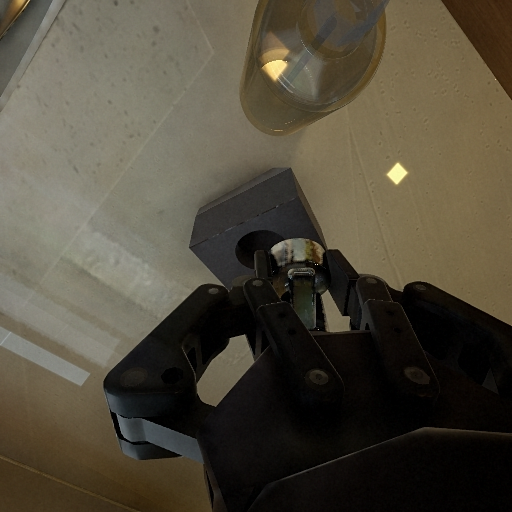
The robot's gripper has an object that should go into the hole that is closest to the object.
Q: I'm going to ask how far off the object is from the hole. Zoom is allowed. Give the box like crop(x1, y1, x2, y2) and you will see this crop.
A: crop(210, 170, 410, 370)
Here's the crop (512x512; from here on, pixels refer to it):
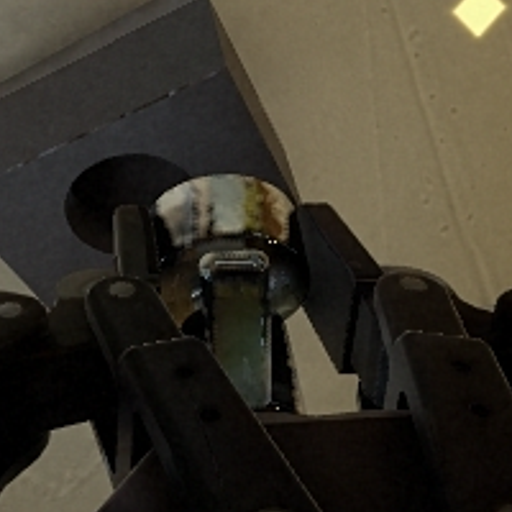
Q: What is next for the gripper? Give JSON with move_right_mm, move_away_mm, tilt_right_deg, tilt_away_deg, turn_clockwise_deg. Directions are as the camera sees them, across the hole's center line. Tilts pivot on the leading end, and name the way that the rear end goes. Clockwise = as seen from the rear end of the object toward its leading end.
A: {"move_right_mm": -20.8, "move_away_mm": 12.3, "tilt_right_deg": 3, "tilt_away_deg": -4, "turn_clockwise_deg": 0}
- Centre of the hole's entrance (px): [132, 208]
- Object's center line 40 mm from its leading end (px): [235, 376]
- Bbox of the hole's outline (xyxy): [64, 153, 199, 256]
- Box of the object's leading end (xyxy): [141, 171, 297, 277]
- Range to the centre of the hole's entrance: 20.3 cm
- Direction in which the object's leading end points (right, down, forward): [0.01, -0.72, 0.69]
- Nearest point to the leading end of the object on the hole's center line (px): [137, 275]
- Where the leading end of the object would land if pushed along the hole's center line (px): [206, 162]
